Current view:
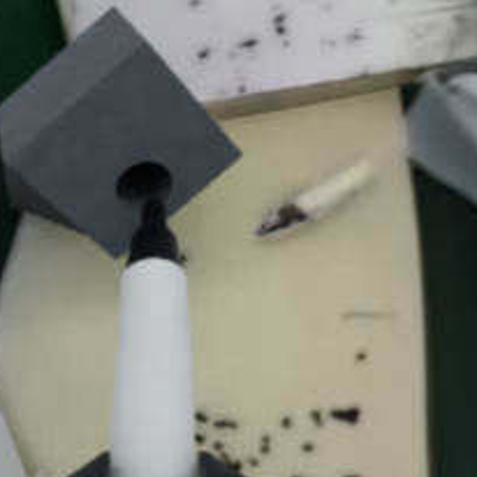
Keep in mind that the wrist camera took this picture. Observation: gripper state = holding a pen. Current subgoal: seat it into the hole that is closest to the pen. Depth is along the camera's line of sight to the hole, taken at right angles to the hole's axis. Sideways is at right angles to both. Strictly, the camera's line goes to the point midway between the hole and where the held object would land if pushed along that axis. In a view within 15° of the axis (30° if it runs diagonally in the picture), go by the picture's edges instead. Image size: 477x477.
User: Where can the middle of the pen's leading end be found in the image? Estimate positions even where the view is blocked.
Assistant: (153, 199)
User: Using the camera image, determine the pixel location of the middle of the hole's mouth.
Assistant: (144, 187)
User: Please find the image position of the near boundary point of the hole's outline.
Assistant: (132, 165)
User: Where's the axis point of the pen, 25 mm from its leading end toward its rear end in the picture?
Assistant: (153, 258)
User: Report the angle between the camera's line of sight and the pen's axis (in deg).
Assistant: 41
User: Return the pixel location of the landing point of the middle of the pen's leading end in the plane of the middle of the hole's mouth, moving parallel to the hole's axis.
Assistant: (144, 182)
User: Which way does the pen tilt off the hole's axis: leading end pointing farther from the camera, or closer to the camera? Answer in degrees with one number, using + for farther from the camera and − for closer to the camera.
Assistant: -2
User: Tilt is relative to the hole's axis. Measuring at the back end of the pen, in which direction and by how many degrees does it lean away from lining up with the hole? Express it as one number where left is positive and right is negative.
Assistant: +18°
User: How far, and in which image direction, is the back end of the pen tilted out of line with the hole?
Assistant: 18° to the left
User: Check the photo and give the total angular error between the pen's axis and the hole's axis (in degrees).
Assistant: 18
